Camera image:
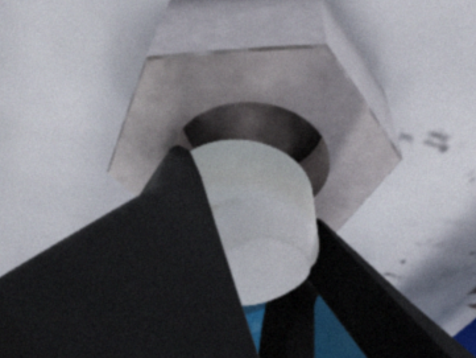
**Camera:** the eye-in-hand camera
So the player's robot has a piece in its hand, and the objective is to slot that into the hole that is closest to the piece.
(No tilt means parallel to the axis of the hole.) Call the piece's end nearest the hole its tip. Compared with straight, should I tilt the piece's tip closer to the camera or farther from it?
Closer to the camera.

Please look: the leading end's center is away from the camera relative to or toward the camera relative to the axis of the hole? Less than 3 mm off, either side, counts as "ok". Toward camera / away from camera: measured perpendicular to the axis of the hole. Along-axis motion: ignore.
Away

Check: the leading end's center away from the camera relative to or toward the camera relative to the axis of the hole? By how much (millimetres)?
Away, 6 mm
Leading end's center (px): [237, 201]
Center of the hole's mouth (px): [250, 166]
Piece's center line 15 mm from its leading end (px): [234, 254]
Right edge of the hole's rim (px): [329, 172]
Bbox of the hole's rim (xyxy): [171, 101, 330, 218]
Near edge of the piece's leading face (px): [241, 139]
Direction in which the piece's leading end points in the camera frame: [0.01, -0.65, 0.76]
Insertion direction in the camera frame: [0.03, -0.72, 0.70]
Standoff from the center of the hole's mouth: 5 mm
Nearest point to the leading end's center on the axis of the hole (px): [249, 183]
